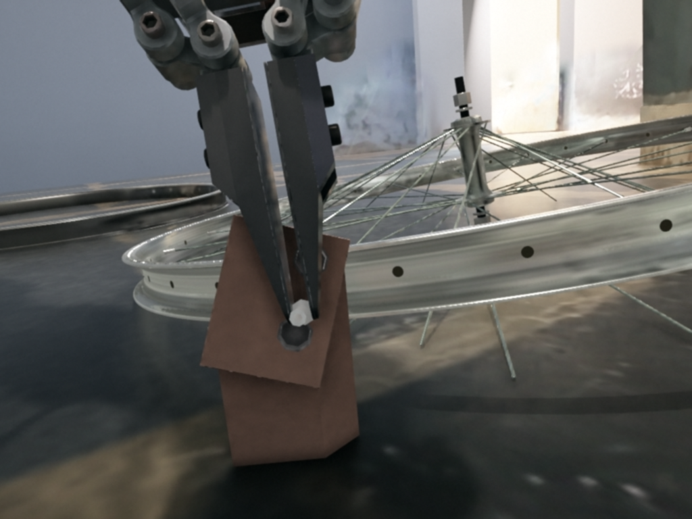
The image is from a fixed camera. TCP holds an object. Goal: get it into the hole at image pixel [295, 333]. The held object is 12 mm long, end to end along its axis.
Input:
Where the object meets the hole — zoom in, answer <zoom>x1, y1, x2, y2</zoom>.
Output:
<zoom>230, 230, 390, 390</zoom>
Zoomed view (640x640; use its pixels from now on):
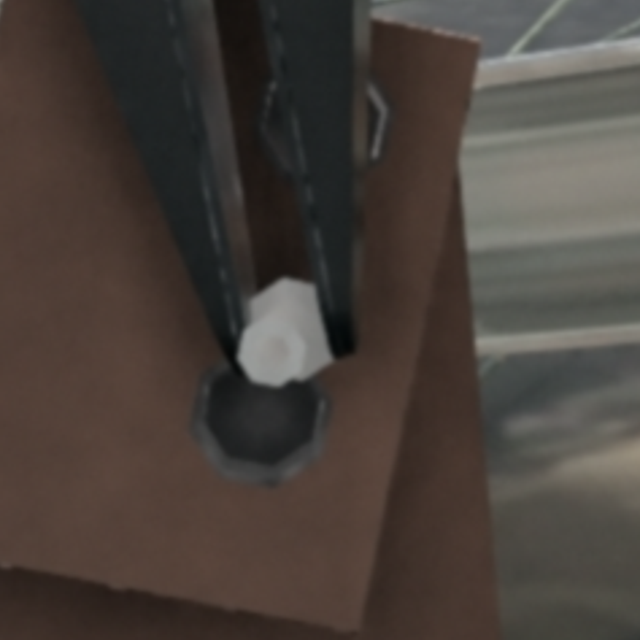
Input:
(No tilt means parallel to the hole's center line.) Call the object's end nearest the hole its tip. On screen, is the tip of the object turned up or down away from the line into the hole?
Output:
up
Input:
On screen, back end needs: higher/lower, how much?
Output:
Higher, 3.4°
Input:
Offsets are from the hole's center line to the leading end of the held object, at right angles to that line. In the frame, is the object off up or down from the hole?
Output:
up
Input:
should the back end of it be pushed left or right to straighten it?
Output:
right
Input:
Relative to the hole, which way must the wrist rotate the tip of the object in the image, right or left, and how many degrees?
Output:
Left, 6.6 degrees
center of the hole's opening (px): x=261, y=416
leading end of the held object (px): x=295, y=326
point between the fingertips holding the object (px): x=303, y=394
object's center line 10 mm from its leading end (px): x=277, y=347
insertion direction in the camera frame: [-0.09, 0.04, 0.99]
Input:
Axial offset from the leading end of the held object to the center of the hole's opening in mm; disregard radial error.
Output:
Unclear from nearly end-on: roughly 17 to 33 mm. A look from the side would settle it.
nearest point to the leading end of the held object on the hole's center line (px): x=259, y=452
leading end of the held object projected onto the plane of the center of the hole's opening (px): x=292, y=308
